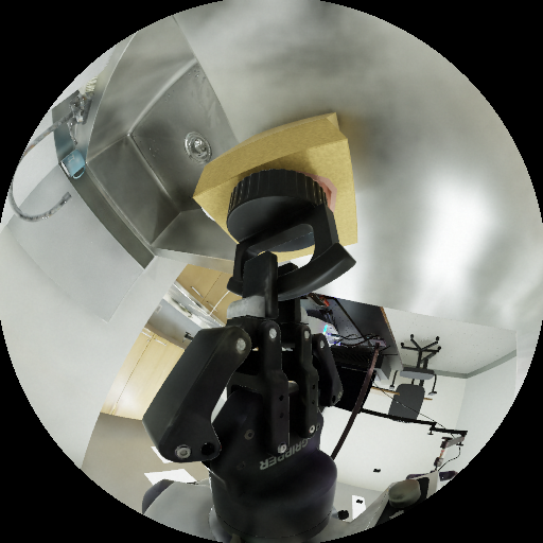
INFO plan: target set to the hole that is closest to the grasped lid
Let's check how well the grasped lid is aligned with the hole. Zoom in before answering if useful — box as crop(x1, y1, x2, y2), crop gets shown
crop(110, 90, 380, 360)
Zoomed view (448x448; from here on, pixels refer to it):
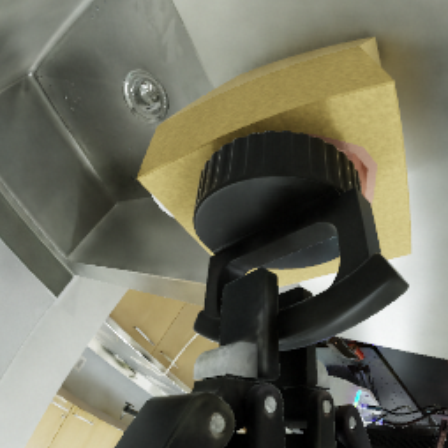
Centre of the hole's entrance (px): (294, 203)
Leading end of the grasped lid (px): (279, 191)
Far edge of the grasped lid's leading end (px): (287, 233)
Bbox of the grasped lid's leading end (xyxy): [199, 129, 360, 233]
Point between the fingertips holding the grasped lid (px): (269, 287)
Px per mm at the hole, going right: 2.1
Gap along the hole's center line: 7 mm
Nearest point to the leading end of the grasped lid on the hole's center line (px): (295, 213)
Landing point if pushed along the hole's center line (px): (278, 181)
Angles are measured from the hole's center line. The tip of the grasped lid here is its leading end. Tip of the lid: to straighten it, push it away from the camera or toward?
Away
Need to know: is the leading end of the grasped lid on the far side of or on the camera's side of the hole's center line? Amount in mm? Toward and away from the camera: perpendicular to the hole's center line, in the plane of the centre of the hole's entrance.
15 mm to the camera's side
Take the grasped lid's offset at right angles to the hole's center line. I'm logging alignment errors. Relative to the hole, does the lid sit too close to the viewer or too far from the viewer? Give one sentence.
It sits too close to the viewer.
